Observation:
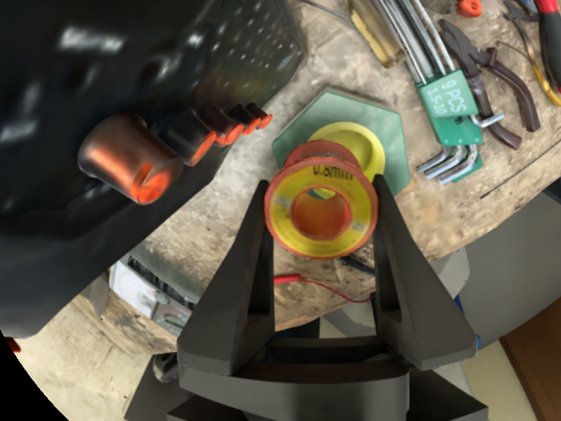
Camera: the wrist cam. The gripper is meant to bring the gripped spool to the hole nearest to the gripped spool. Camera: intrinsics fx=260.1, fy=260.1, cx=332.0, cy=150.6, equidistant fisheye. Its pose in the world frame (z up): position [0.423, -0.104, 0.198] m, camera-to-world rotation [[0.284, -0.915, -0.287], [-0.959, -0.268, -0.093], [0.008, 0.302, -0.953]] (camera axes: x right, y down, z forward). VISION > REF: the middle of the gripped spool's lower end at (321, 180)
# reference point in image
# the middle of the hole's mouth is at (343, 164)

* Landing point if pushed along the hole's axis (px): (323, 162)
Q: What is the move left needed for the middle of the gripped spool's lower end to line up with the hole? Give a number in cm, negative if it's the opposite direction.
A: -1.38
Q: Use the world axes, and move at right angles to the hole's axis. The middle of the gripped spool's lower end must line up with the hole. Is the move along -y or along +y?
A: -y
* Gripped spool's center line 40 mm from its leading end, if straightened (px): (318, 219)
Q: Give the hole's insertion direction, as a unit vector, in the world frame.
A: [0.00, 0.00, -1.00]
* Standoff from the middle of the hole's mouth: 2.90 cm
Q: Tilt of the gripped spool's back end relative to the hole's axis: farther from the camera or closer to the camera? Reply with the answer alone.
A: Closer
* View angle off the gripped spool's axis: 18.1°
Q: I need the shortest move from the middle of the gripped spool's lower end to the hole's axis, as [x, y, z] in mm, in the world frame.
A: [2.6, -13.6, 0.0]
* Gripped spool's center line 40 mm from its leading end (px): (319, 210)
